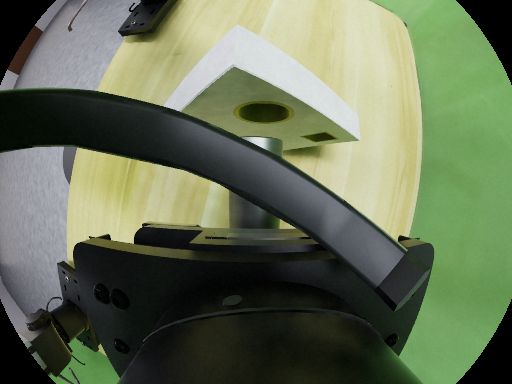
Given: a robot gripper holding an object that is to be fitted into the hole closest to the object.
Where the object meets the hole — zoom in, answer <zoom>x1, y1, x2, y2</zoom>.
<zoom>110, 30, 340, 260</zoom>
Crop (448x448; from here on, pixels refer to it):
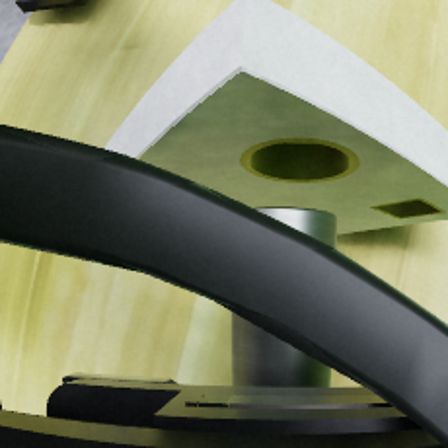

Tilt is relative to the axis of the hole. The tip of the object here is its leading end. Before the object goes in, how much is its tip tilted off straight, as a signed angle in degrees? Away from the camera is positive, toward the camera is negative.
-7.5°

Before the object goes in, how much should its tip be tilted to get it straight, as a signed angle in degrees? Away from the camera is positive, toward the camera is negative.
+7.5°

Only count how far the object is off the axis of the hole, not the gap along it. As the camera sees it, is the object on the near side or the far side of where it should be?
the near side

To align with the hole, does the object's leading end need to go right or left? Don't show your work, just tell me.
right

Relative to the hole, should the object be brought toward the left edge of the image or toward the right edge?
It should be brought toward the right edge.

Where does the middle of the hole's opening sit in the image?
(299, 163)

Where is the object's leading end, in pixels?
(285, 214)

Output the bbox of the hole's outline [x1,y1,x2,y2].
[249, 142, 350, 180]

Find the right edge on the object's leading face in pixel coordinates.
(337, 215)

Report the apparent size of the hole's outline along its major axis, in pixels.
101 px

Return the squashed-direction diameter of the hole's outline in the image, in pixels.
38 px

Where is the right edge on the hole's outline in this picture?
(350, 165)

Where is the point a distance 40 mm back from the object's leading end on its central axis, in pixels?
(281, 342)

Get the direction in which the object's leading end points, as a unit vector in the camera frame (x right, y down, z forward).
[0.03, -0.99, -0.15]

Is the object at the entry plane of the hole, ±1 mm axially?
no

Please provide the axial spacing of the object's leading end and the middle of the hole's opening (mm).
18.2 mm

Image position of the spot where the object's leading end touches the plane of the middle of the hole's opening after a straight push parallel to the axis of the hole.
(286, 159)
